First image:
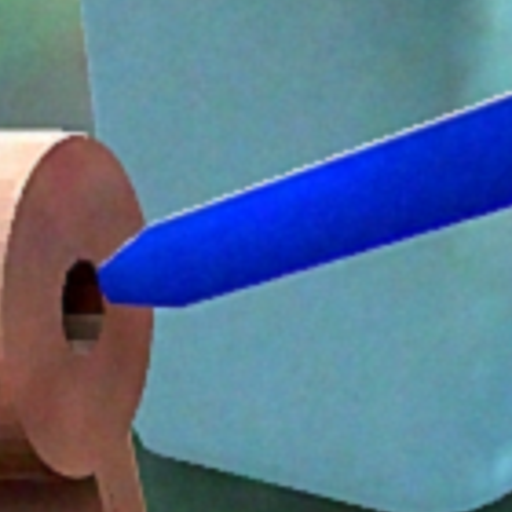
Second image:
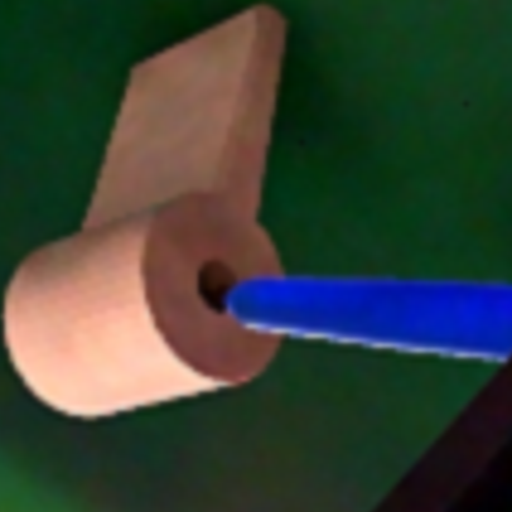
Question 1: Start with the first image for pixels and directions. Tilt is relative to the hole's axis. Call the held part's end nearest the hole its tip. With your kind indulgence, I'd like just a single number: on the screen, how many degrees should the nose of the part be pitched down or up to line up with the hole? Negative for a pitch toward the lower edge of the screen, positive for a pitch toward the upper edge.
+18°

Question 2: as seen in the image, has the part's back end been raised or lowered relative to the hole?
it's been raised.

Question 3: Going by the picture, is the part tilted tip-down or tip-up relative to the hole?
tip-down

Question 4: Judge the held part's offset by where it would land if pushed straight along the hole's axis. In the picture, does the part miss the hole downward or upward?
It misses upward in the picture.

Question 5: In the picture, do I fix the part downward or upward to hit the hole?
Fix it downward in the picture.

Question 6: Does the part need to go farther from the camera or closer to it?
Farther from the camera, by 2.1 mm.

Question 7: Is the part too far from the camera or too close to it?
Too close to the camera, by 2.1 mm.

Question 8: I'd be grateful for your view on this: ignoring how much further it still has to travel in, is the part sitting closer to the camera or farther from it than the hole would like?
closer

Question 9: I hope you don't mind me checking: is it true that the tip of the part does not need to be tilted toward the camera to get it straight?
No

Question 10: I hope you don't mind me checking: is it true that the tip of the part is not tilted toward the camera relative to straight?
Yes
